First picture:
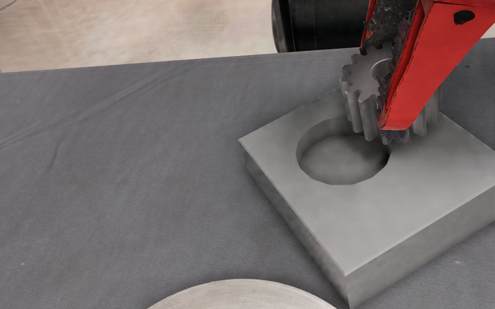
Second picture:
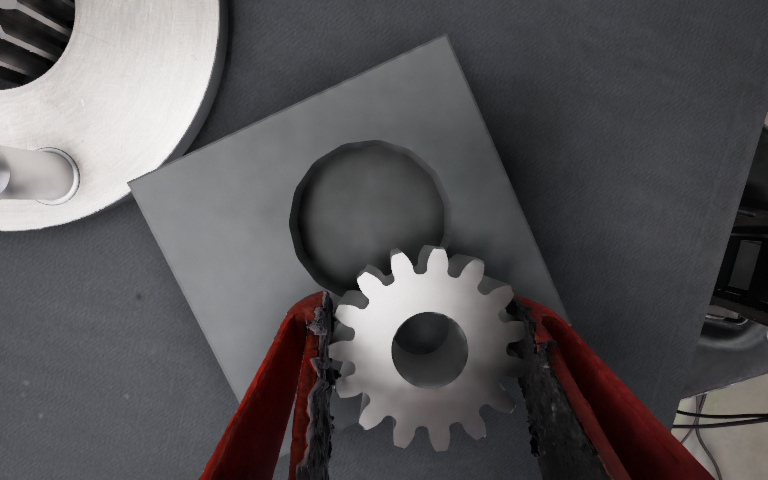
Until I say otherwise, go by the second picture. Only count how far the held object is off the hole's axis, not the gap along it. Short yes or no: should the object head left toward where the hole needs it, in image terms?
Yes
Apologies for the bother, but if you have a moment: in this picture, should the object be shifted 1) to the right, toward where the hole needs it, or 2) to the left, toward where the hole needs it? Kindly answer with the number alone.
2
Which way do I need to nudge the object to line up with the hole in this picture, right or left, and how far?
Left, 13 mm
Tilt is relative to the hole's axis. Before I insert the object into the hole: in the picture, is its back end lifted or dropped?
Lifted
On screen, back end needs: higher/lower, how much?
Lower, 5°
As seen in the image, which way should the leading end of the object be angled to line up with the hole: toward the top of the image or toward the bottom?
top
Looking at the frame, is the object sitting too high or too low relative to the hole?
Too low
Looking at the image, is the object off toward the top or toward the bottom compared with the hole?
It's off toward the bottom of the image.
